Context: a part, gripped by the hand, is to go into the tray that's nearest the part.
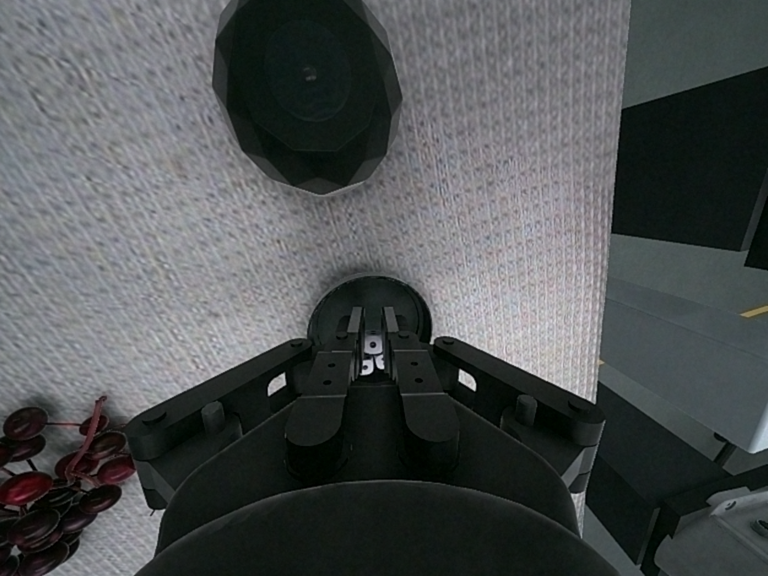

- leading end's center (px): x=373, y=338
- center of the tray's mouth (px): x=372, y=336
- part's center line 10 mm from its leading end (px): x=372, y=343
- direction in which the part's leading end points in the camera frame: [-0.03, -0.15, 0.99]
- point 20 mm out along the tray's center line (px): x=377, y=353
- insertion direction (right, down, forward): [-0.18, -0.33, 0.93]
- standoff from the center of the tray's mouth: 1 mm
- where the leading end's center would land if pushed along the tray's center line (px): x=372, y=337

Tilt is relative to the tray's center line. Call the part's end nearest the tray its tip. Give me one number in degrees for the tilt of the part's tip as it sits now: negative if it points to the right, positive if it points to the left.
-6°

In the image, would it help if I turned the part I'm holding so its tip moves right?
No

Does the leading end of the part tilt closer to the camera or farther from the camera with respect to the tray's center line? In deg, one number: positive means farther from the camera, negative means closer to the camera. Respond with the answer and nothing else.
12

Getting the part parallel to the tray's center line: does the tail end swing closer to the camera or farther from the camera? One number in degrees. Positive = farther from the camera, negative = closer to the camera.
12
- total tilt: 14°
